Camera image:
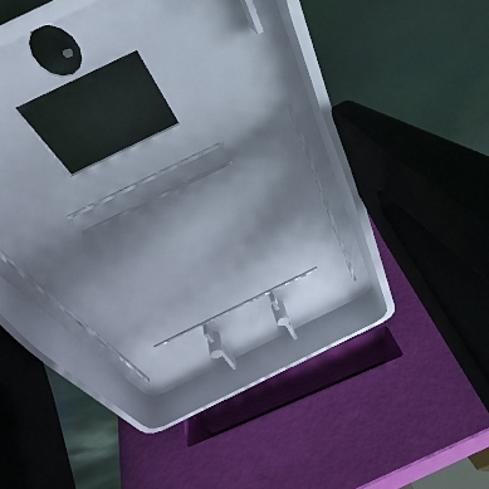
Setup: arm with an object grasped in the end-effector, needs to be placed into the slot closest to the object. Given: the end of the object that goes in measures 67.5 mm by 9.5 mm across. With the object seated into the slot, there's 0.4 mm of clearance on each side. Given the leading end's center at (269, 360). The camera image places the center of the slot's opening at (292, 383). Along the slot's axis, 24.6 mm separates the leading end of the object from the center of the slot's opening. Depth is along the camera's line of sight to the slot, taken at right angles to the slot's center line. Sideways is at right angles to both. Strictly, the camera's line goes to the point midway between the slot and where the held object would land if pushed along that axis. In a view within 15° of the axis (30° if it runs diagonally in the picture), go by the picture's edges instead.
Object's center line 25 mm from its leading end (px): (228, 303)
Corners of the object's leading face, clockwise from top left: (151, 400), (376, 290), (394, 317), (152, 436)
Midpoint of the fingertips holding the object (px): (165, 216)
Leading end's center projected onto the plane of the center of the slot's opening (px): (284, 389)
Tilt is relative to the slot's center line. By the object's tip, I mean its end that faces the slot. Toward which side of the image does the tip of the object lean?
Right
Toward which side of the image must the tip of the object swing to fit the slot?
Left
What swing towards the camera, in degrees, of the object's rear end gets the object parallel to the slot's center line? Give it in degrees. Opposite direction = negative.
12
